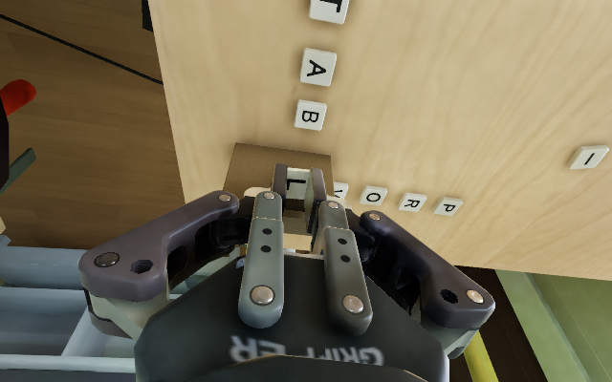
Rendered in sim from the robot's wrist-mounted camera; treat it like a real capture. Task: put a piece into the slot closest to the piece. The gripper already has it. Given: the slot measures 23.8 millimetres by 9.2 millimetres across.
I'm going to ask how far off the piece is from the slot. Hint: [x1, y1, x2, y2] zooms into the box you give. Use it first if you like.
[230, 140, 330, 240]
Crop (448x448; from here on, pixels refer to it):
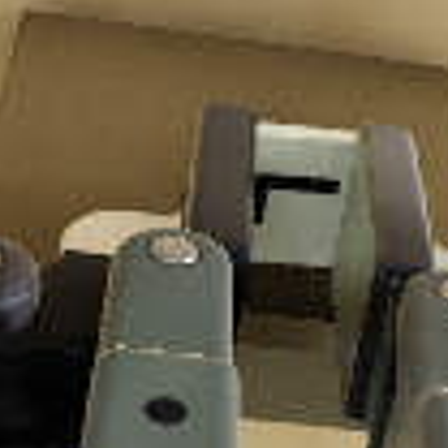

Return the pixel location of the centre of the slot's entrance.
[308, 293]

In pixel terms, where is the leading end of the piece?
[280, 258]

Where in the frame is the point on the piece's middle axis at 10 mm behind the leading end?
[292, 191]

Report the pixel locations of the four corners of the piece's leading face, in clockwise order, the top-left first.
[210, 246], [343, 256], [349, 269], [213, 260]

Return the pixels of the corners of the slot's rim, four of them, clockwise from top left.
[222, 257], [393, 277], [395, 329], [217, 309]

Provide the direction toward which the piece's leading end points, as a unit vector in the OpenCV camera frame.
[-0.18, 0.89, 0.42]

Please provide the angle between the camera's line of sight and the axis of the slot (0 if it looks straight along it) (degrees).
42

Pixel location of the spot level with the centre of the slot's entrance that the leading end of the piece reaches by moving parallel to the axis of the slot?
[278, 267]

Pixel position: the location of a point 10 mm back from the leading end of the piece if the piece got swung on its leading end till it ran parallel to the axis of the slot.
[291, 206]

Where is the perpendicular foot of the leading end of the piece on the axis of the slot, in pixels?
[310, 284]

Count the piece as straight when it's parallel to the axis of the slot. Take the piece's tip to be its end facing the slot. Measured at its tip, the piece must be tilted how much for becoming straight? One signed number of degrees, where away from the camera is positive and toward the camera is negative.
+20°

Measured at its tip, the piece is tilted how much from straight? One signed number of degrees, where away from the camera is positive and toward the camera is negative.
-20°

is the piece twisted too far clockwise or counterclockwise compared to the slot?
counterclockwise

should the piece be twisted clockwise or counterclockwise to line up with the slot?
clockwise

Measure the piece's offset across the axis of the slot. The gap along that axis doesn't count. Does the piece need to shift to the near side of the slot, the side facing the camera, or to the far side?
near

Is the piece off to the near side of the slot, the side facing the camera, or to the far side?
far

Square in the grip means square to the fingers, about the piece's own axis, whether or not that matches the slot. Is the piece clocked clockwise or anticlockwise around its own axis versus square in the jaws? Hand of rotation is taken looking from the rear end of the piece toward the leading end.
Anticlockwise
